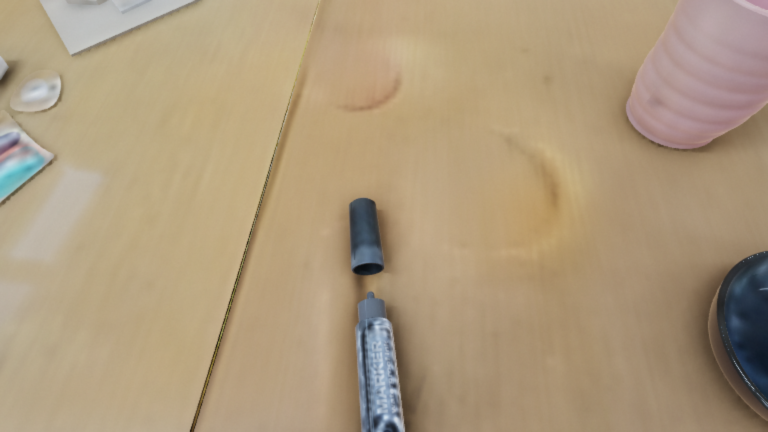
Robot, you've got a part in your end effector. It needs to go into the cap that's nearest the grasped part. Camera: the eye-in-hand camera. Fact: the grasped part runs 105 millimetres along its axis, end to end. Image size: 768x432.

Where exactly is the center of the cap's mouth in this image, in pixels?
[368, 269]
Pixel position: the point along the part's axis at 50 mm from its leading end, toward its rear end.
[379, 388]
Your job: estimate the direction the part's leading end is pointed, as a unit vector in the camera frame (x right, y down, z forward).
[-0.10, -0.80, 0.59]
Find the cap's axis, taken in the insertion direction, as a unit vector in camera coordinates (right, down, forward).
[-0.11, -0.86, 0.50]
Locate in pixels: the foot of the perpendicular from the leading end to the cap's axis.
[370, 292]
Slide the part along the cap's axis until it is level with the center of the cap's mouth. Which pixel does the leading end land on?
[368, 268]
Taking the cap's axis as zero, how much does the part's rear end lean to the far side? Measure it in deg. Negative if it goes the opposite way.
-6
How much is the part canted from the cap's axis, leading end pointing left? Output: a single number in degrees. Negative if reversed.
0
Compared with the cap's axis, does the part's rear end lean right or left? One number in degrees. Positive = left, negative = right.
0
